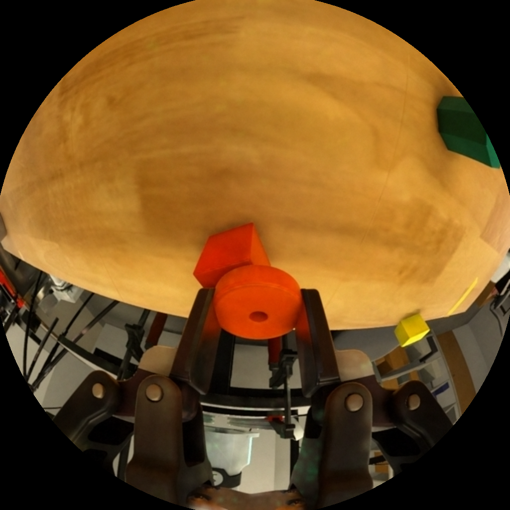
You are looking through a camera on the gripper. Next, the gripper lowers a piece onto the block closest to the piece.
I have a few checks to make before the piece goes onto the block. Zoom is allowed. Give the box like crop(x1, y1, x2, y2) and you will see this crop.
crop(140, 160, 360, 380)
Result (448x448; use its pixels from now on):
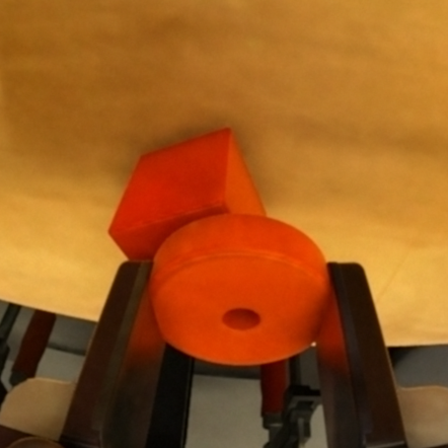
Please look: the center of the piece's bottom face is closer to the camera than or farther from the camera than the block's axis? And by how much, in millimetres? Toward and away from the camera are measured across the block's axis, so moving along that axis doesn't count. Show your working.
Leading end at (240, 281), block at (192, 268)
Gap along the axis ≈ 5.9 mm
Pushed straight on, it lands at (240, 261)
Its miss has a component of 12.4 px closer to the camera
Scale that way ≈ 2.93 px/mm
Offset = 12.4 / 2.93 = 4.2 mm
So: 4.2 mm closer
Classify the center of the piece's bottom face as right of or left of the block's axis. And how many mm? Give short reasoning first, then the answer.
Leading end at (240, 281), block at (192, 268)
Gap along the axis ≈ 5.9 mm
Pushed straight on, it lands at (240, 261)
Its miss has a component of 47.6 px right
Scale that way ≈ 4.45 px/mm
Offset = 47.6 / 4.45 = 10.7 mm
So: 10.7 mm right
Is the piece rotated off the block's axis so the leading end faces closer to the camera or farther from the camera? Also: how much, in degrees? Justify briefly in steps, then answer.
If it were straight, the piece would be seen about 51° from end-on
It's seen about 48° from end-on
Its back end leans 51 - 48 = 3° closer to the camera, so its leading end points farther from the camera
So: 3° farther
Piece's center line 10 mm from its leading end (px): (238, 319)
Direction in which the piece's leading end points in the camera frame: [0.04, -0.56, 0.83]
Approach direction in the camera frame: [0.04, -0.60, 0.80]
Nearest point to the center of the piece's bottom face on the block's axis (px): (189, 288)
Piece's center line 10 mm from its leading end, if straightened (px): (238, 321)
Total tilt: 3°
